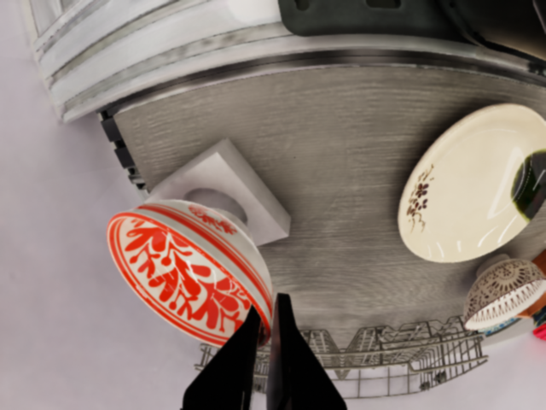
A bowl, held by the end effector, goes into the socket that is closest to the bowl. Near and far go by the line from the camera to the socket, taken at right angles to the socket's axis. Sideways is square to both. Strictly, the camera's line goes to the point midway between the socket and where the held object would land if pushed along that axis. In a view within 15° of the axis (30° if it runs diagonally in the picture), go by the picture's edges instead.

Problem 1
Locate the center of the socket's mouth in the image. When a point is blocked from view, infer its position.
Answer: [213, 215]
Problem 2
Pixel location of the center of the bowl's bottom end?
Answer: [224, 235]
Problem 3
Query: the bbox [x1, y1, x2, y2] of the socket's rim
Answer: [180, 187, 247, 239]
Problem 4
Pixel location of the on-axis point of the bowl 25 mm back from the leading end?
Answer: [206, 258]
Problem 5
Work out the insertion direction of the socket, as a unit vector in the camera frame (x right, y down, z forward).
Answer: [0.14, -0.66, 0.73]
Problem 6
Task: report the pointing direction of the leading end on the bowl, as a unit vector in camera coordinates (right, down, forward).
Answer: [0.34, -0.51, 0.79]
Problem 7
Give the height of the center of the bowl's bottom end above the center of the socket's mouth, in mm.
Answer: 11.3 mm
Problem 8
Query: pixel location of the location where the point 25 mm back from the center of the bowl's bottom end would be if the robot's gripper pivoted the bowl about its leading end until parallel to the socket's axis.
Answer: [214, 263]
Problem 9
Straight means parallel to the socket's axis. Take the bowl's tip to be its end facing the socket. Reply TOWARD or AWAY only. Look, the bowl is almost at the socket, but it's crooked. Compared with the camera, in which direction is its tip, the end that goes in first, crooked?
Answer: AWAY
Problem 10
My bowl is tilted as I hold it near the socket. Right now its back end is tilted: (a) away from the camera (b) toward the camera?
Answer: b
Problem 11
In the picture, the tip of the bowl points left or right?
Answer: right
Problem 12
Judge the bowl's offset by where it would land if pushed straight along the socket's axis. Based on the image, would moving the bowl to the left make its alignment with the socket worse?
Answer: No
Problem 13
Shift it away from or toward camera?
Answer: Toward
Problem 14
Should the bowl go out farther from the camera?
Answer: No
